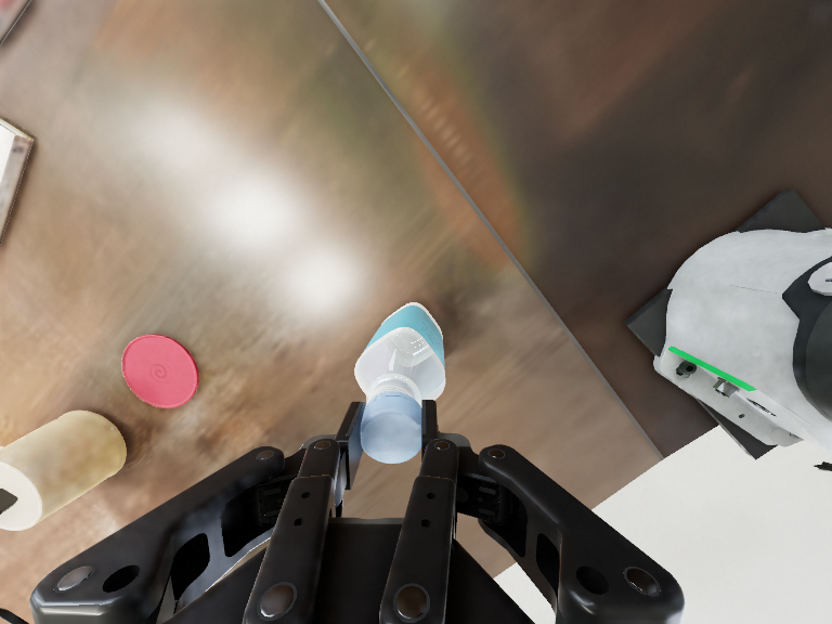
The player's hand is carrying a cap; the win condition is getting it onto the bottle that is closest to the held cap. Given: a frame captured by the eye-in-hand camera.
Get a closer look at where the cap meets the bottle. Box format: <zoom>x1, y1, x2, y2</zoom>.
<zoom>330, 330, 460, 460</zoom>
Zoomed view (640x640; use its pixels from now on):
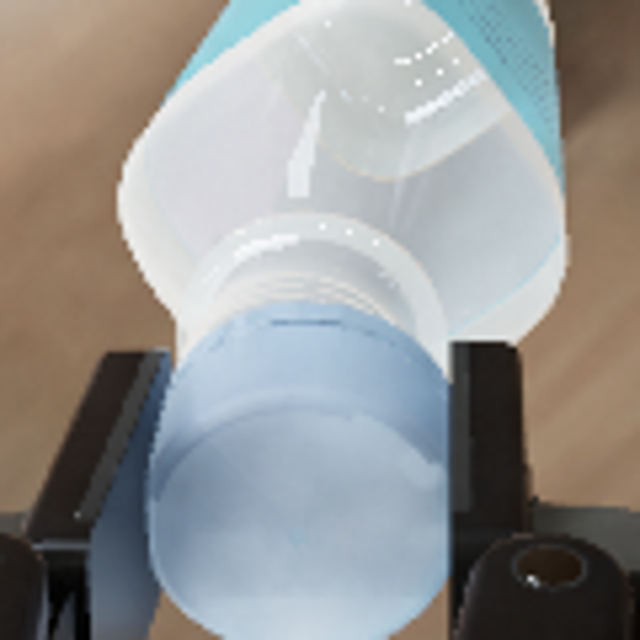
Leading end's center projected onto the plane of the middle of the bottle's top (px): [320, 391]
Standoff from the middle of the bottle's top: 7.5 mm
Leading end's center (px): [311, 429]
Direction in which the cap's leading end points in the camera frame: [0.00, -0.31, 0.95]
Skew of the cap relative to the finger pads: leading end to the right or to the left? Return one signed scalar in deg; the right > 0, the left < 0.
-1
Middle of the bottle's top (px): [291, 414]
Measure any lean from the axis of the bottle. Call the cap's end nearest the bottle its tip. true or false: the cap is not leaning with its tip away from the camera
true
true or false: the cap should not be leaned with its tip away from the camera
false
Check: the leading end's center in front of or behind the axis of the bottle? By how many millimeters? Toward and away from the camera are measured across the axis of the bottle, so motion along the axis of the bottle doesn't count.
3.6 mm in front
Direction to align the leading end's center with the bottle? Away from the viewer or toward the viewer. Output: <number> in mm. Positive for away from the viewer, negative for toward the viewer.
3.6
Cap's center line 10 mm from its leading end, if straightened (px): [297, 485]
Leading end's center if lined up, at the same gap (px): [280, 453]
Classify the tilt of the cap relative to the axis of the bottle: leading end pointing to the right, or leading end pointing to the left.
Left
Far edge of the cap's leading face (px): [279, 549]
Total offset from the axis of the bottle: 4.3 mm
